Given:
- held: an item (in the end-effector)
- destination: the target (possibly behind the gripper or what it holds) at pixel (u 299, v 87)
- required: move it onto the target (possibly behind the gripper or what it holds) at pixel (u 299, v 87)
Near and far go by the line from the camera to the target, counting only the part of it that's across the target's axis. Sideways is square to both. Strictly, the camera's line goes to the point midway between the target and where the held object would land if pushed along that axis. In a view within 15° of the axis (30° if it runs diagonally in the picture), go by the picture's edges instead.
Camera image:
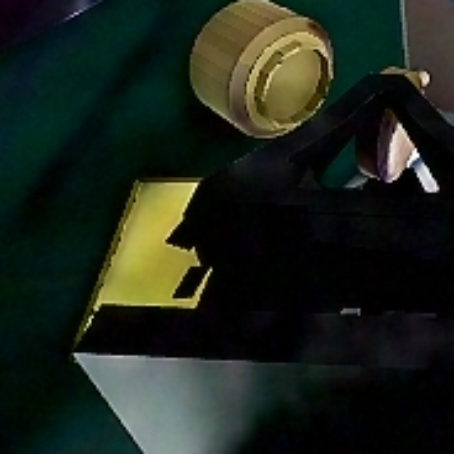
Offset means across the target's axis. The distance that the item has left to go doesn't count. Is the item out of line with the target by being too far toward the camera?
No
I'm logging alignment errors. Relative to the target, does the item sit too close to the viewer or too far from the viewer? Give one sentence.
It sits too far from the viewer.
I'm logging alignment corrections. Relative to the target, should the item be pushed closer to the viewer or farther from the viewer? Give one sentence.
It should be pushed closer to the viewer.
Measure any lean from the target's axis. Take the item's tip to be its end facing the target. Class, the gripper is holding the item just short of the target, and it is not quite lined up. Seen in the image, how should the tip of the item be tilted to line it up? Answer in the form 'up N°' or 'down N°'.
up 12°
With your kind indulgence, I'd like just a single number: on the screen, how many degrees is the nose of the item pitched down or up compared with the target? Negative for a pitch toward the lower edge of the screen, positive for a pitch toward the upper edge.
-12°
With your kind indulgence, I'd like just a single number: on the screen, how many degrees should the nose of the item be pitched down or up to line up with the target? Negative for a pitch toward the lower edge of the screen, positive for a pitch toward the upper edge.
+12°
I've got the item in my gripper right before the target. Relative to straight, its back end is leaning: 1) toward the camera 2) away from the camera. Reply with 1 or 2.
2
